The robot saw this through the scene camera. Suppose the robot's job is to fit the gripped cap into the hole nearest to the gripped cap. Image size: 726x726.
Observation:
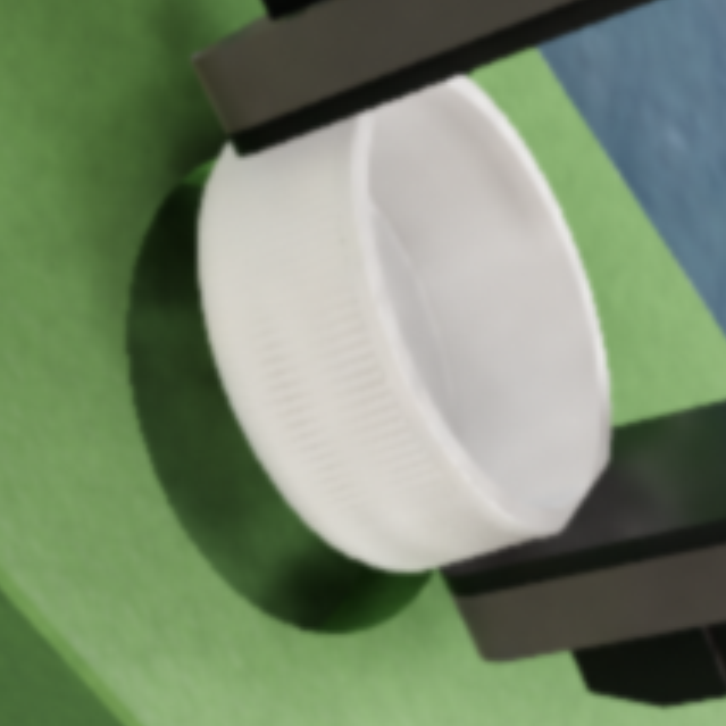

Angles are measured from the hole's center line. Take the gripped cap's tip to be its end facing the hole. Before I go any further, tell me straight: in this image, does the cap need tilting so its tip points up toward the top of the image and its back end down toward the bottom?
Yes
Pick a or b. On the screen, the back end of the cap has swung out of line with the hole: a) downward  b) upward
b
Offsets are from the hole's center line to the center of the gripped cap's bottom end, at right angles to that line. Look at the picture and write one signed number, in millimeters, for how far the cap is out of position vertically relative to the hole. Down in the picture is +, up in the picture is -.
-2.2 mm
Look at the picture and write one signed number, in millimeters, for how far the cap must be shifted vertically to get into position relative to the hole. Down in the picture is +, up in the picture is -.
+2.2 mm
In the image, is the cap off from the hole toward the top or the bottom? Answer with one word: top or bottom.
top
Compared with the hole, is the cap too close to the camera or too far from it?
Too close
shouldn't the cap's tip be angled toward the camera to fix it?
no
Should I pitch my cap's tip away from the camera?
Yes.
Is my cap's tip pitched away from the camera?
No.
